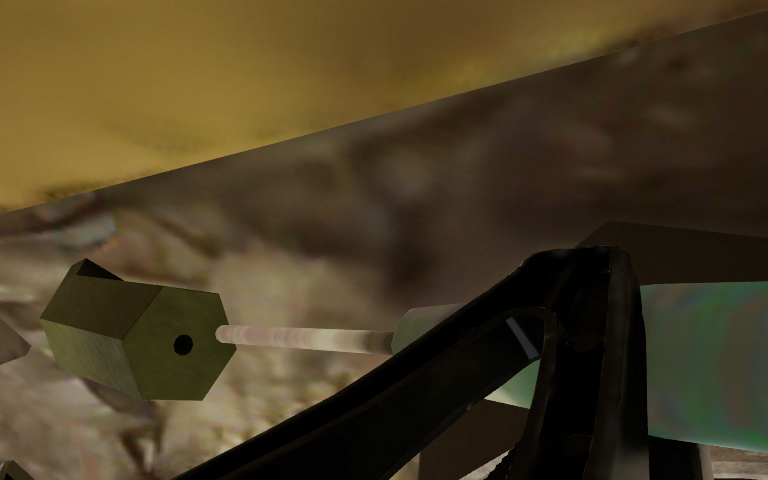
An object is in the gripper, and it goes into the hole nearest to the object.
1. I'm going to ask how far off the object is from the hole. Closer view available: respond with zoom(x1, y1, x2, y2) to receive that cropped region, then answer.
zoom(120, 220, 290, 390)
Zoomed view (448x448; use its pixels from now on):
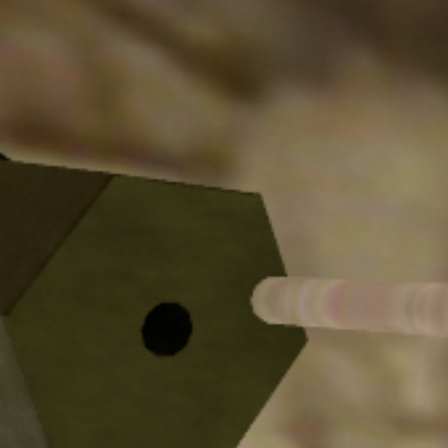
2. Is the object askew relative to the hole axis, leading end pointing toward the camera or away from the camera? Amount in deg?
away, 2 deg
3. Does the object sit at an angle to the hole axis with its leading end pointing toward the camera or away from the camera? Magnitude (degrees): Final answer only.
away, 2 deg
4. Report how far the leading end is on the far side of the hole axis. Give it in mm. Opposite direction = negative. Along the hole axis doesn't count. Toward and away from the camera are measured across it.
3.2
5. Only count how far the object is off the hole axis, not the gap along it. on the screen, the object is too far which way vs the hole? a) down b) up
b
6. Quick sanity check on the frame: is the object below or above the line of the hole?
Above
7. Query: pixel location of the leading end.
(263, 299)
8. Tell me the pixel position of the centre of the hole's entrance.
(167, 329)
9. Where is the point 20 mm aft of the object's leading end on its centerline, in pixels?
(396, 307)
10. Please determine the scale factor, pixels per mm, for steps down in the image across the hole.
11.9
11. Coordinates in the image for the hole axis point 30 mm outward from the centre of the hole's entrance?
(364, 376)
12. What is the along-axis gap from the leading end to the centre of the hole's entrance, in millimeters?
8.6 mm
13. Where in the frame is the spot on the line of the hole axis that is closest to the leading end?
(218, 341)
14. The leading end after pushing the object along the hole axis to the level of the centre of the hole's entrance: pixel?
(211, 288)
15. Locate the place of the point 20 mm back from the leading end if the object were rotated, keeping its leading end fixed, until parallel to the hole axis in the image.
(401, 326)
